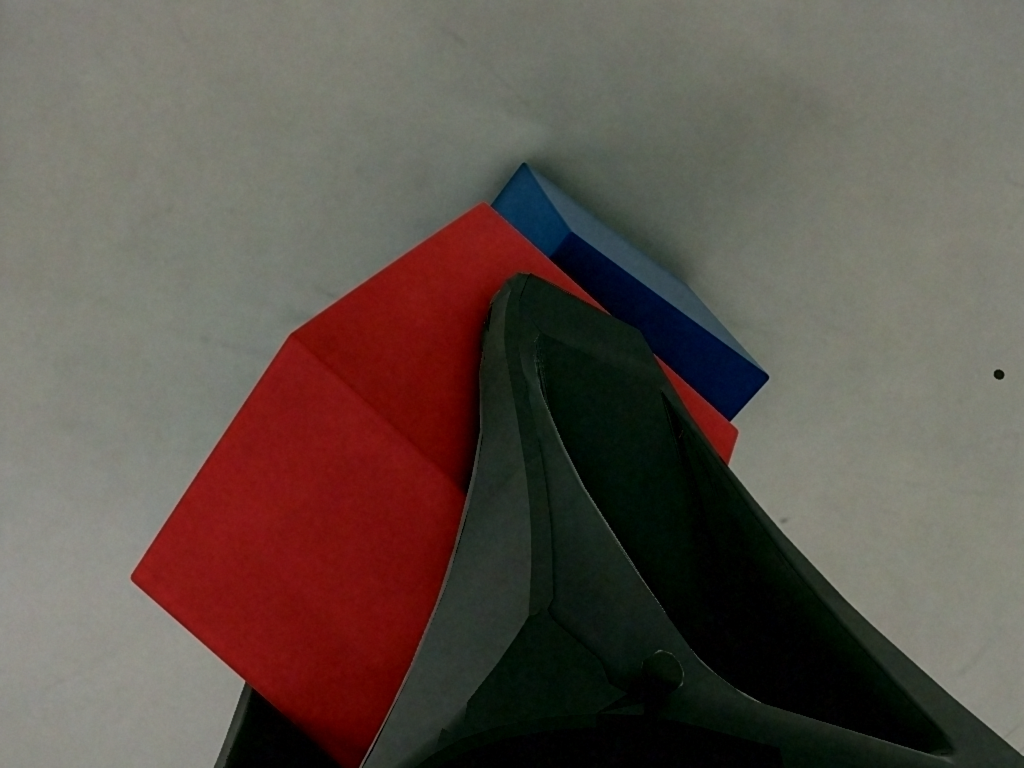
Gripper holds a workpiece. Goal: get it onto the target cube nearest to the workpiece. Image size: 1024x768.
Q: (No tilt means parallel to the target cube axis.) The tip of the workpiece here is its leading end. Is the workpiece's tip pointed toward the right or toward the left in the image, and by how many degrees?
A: Toward the right, 28°
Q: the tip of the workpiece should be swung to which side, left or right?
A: left
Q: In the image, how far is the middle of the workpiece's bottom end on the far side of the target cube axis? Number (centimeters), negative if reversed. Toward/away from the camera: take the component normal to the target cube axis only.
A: -1.6
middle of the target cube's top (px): [590, 413]
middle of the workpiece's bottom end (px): [515, 416]
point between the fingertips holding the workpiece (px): [465, 457]
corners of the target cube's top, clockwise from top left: [571, 230], [774, 378], [605, 562], [399, 448]
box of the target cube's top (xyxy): [399, 230, 774, 562]
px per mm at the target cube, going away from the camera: 4.6
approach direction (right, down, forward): [-0.15, -0.46, 0.88]
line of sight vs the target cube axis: 32 degrees
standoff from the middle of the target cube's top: 1.9 cm
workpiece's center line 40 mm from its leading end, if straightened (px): [566, 578]
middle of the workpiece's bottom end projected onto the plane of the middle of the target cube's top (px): [499, 365]
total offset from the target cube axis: 2.0 cm
